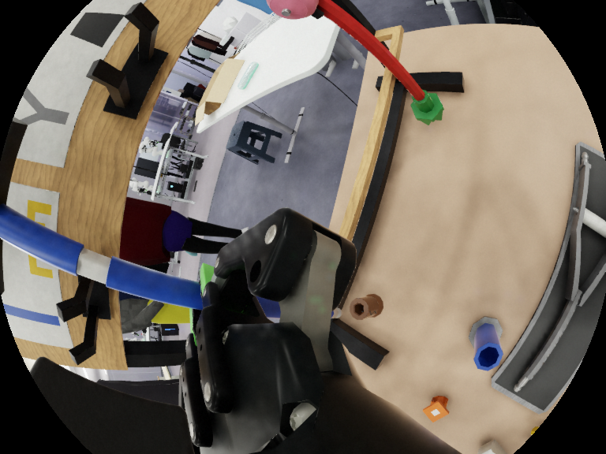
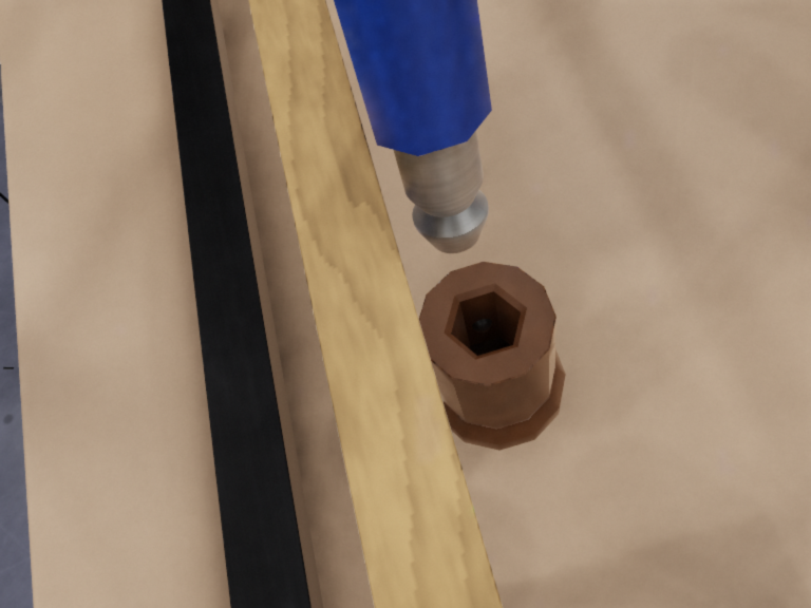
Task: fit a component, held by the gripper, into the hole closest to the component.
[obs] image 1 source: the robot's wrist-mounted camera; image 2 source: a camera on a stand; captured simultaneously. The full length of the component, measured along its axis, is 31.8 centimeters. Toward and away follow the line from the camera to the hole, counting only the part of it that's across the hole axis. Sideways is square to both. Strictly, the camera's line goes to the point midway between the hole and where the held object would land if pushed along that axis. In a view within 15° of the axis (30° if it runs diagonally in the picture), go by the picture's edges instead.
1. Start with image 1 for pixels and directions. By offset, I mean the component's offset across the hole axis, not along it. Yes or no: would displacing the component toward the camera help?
Yes
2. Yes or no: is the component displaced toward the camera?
No
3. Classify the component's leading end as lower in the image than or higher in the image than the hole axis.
higher
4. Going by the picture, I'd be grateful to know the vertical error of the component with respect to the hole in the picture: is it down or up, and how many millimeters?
Up, 2 mm
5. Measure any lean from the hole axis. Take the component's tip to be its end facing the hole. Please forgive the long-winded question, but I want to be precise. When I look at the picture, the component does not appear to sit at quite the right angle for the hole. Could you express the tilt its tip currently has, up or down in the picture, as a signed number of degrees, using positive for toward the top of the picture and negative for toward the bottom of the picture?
-9°
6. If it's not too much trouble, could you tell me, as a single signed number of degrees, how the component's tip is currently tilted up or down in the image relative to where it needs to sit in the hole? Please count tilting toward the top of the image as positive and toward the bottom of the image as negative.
-9°
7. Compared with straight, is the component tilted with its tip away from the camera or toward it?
It's tilted with its tip away from the camera.
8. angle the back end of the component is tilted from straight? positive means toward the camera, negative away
+6°
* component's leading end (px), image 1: (339, 313)
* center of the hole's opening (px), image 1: (358, 308)
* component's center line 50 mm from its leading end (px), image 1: (311, 311)
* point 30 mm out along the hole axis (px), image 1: (345, 312)
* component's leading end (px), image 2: (455, 235)
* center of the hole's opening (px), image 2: (482, 320)
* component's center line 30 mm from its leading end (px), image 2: (421, 78)
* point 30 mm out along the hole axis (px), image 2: (477, 241)
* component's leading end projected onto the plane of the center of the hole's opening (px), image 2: (466, 331)
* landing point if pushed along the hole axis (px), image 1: (355, 308)
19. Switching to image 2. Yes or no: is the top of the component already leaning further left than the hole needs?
yes
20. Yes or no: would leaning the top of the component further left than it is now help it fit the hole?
no
